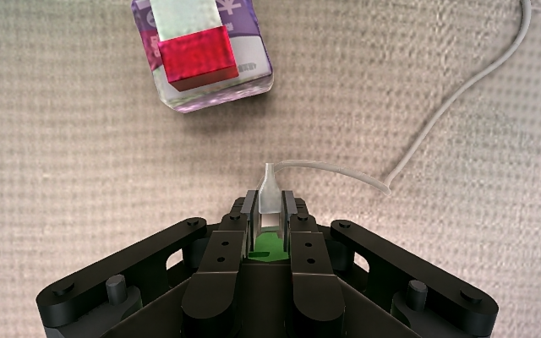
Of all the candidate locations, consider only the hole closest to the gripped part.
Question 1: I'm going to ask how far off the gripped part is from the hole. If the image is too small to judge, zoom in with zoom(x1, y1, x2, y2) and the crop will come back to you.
zoom(190, 130, 350, 290)
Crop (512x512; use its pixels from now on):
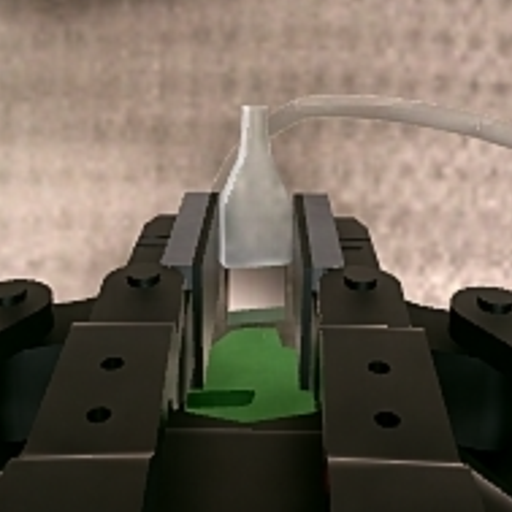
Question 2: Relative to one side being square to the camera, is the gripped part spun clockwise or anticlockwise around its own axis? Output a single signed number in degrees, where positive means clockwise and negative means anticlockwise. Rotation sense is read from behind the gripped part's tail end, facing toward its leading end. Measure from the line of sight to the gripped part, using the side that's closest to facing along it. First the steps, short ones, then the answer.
Across its leading end, its midline runs from (226, 322) to (283, 318)
Square to the camera, that would run from (225, 320) to (284, 320)
So it's rolled about 13° anticlockwise
So: -13
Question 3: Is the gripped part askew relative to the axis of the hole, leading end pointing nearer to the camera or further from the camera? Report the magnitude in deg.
1° further
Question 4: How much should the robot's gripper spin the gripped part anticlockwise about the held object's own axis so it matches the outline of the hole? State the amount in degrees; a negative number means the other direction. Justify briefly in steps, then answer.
Across its leading end, its midline runs from (226, 322) to (283, 318)
Matched to the hole, that would run from (226, 318) to (284, 322)
So it's rolled about 24° anticlockwise
So: -24
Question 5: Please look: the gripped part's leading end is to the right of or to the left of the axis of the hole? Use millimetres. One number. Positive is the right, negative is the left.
9.7
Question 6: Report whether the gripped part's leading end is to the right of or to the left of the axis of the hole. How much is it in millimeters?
9.7 mm right
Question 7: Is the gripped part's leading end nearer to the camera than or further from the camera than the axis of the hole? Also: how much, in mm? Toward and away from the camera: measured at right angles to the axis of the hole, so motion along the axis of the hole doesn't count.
1.1 mm further
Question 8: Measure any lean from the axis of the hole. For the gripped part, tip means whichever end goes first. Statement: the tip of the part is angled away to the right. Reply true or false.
false
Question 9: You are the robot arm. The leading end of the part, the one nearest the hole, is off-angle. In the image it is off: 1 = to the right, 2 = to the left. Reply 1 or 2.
2
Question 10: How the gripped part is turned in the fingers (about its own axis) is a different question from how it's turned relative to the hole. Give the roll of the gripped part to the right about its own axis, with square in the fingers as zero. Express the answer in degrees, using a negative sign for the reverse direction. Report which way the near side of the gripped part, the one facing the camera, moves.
14
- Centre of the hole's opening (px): (216, 399)
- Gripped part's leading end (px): (255, 320)
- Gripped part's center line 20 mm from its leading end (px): (255, 224)
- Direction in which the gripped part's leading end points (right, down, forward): [0.00, 1.00, 0.08]
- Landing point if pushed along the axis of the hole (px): (262, 390)
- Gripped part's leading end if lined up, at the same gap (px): (208, 328)
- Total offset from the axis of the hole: 9.8 mm
